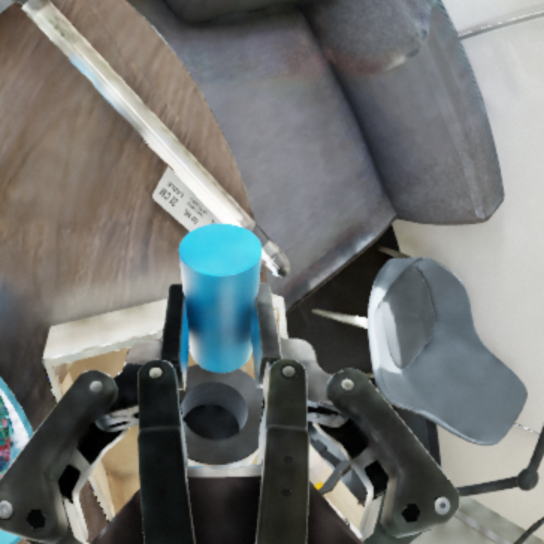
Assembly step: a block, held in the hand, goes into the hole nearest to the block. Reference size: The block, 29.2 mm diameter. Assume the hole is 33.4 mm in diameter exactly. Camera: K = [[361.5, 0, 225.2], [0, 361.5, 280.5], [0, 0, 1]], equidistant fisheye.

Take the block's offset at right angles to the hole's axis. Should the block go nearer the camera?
Yes
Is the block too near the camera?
No
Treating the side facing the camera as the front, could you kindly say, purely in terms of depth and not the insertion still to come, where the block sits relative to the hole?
Behind it
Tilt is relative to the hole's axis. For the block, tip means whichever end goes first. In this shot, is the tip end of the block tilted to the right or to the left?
It's tilted to the right.
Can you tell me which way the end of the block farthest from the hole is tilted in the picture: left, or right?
Left
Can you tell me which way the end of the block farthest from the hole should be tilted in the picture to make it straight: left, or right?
Right
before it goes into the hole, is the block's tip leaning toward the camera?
no
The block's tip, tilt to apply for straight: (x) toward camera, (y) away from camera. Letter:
x
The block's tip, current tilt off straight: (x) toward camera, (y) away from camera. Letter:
y
